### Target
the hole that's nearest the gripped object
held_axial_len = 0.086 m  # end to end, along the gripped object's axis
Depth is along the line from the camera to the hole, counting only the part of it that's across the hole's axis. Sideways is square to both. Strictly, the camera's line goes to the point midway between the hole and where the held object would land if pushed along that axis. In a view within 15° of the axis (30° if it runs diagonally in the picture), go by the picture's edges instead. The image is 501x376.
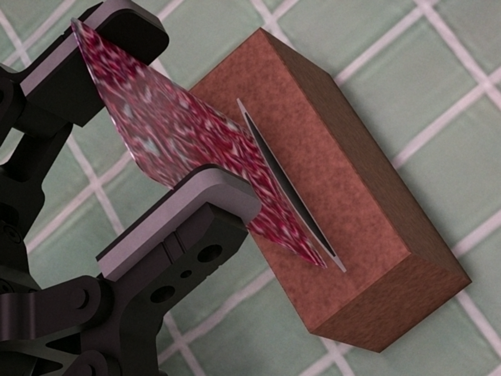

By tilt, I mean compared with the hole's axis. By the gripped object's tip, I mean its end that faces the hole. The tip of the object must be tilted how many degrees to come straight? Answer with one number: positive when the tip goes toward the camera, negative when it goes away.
-5°
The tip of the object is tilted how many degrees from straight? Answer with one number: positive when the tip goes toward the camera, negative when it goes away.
+5°
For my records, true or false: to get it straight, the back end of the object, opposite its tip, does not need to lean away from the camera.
True
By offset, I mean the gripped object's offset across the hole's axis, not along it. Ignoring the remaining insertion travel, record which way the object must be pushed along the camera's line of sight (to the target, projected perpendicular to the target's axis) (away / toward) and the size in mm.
Away, 7.1 mm
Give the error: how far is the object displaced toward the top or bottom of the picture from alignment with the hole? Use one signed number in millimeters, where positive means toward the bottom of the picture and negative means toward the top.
+4.1 mm
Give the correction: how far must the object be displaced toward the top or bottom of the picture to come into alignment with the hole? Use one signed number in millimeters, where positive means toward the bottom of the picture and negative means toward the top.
-4.1 mm
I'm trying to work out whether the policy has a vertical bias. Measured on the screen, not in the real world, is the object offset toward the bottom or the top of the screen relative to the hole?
Bottom
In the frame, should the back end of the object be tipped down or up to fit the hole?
down
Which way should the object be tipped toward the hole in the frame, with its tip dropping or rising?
rising
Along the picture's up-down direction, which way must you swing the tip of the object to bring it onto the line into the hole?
Upward
